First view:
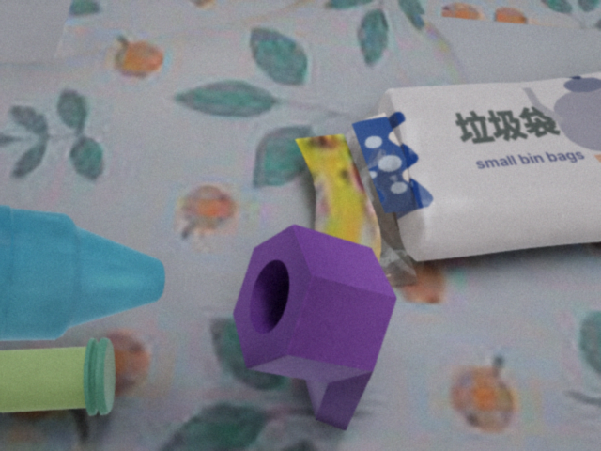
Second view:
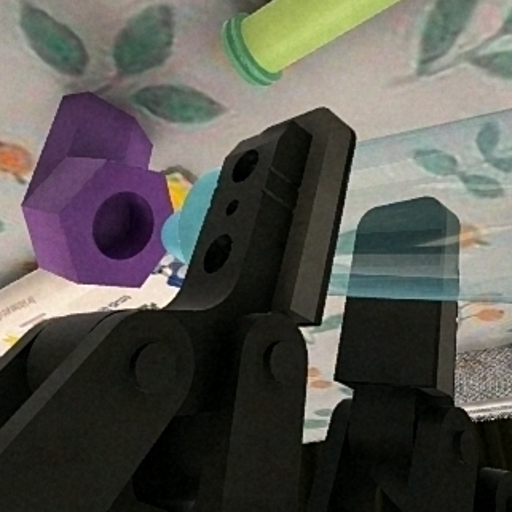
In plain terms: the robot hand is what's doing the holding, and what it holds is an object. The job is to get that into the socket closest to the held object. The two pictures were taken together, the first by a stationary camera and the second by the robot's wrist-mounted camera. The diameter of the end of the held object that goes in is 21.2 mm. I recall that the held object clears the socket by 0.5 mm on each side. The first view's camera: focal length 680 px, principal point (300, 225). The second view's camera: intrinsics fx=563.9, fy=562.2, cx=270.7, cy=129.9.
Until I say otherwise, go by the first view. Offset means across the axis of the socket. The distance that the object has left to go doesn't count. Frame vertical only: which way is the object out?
Toward the bottom
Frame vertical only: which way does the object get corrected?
Toward the top
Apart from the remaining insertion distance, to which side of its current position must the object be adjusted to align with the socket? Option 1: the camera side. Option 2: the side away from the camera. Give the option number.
2
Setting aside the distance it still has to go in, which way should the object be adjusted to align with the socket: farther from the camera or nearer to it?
Farther
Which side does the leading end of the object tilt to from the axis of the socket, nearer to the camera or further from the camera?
Nearer
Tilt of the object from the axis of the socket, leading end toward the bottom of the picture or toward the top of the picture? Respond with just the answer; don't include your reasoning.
Up
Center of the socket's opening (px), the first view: (268, 296)
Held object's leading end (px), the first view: (159, 280)
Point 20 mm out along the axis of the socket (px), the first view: (208, 281)
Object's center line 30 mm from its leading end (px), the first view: (41, 275)
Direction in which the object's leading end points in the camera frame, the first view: [0.88, 0.08, 0.47]
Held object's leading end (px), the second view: (177, 235)
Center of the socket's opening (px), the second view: (124, 225)
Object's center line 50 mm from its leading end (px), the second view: (302, 223)
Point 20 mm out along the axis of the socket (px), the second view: (158, 233)
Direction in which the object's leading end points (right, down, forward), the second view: [-0.65, 0.19, 0.73]
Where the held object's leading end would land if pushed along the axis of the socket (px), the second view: (116, 221)
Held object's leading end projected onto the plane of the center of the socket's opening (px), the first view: (269, 306)
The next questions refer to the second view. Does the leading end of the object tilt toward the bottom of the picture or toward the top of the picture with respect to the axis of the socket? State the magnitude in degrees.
Down, 9°
